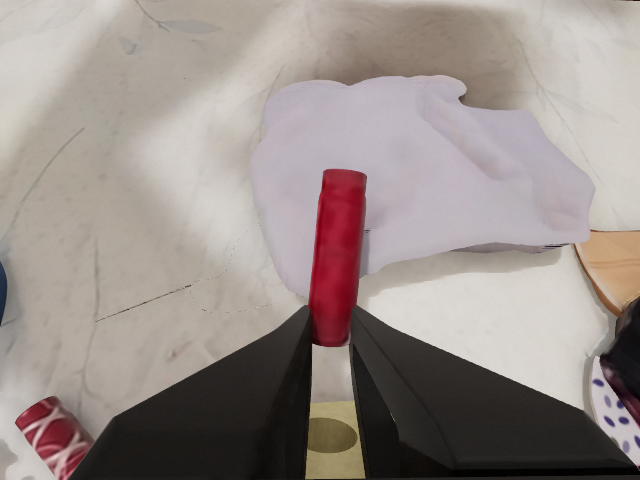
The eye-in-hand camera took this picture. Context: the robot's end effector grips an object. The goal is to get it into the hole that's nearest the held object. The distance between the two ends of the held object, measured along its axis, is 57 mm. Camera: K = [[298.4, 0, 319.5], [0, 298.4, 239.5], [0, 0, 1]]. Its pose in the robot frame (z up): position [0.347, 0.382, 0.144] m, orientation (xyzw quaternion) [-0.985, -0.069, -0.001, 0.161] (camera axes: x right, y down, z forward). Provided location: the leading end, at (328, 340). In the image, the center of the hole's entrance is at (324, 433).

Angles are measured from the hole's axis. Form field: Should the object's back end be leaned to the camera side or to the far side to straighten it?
The back end should be leaned 3.3° to the far side.

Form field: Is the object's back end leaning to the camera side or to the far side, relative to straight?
The back end leans 3.3° to the camera side.

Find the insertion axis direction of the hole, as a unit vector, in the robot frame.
[0.03, -0.96, -0.28]

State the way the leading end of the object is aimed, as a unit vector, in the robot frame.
[0.04, -0.94, -0.33]

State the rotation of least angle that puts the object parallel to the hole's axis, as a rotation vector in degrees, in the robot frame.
[-3, 0, 0]

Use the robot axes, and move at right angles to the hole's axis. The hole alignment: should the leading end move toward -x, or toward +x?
+x

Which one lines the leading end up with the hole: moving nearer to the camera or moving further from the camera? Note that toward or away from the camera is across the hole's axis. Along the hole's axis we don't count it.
further

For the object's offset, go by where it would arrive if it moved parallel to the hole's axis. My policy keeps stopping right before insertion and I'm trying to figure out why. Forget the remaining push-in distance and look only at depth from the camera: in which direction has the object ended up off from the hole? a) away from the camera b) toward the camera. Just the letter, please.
b
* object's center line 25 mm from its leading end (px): (335, 267)
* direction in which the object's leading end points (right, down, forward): [-0.10, 1.00, 0.02]
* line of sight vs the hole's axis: 59.6°
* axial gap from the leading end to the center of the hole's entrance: 31.9 mm
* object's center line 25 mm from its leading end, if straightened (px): (335, 267)
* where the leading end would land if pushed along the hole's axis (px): (318, 435)
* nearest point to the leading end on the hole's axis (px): (334, 339)
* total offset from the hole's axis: 2.6 mm
